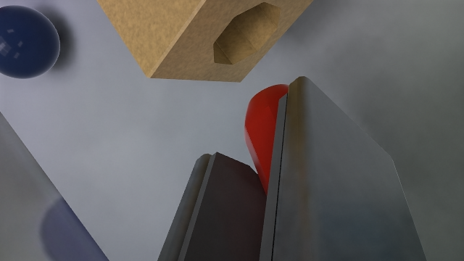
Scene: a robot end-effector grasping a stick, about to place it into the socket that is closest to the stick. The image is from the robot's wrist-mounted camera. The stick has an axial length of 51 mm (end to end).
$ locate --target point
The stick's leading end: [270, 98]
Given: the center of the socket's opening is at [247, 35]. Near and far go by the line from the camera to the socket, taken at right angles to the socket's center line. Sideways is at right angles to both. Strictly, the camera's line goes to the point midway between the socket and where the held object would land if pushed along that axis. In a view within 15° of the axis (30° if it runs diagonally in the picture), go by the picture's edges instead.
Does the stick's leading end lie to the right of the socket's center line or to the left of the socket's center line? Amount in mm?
4.6 mm left

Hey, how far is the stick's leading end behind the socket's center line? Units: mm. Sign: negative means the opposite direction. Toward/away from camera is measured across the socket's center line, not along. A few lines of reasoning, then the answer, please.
Leading end at [270, 98], socket at [247, 35]
Gap along the axis ≈ 14.8 mm
Pushed straight in, it lands at [234, 52]
Its miss has a component of 4.9 px away from the viewer
Scale that way ≈ 2.01 px/mm
Offset = 4.9 / 2.01 = 2.4 mm
So: 2.4

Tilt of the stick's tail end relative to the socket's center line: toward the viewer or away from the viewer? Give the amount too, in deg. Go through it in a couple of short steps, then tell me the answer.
If it were straight, the stick would be seen about 71° from end-on
It's seen about 62° from end-on
Its tail end leans 71 - 62 = 9° toward the viewer, so its leading end points away from the viewer
So: 9° toward
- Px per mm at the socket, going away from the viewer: 2.1
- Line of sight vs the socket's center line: 62°
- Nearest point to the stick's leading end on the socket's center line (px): [284, 82]
